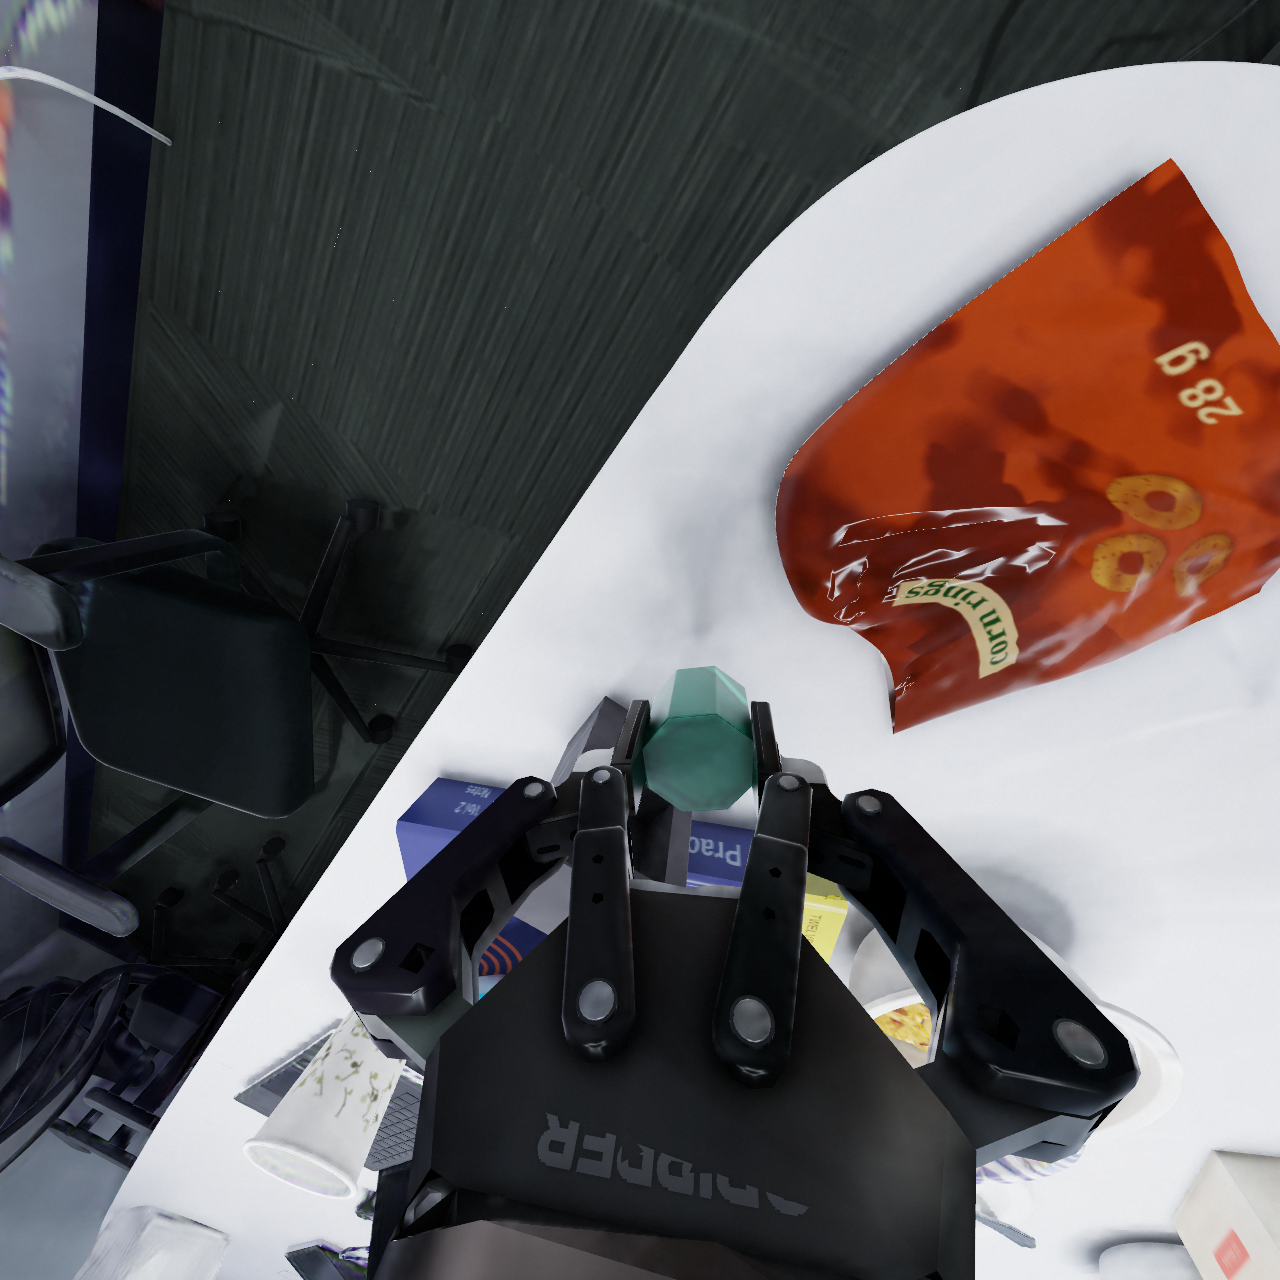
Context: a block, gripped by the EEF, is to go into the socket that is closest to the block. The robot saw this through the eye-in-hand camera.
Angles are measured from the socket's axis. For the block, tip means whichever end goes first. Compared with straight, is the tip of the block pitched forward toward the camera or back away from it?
The tip is pitched forward toward the camera.

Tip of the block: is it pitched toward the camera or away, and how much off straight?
Toward, 5°

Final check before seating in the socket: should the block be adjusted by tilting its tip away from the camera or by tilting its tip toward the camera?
It should be adjusted by tilting its tip 5° away from the camera.

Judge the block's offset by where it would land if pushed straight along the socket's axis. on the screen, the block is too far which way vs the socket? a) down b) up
b

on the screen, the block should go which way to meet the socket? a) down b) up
a

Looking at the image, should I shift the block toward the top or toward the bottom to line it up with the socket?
Shift it toward the bottom of the image.

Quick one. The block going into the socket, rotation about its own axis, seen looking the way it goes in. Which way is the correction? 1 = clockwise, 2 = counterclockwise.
2
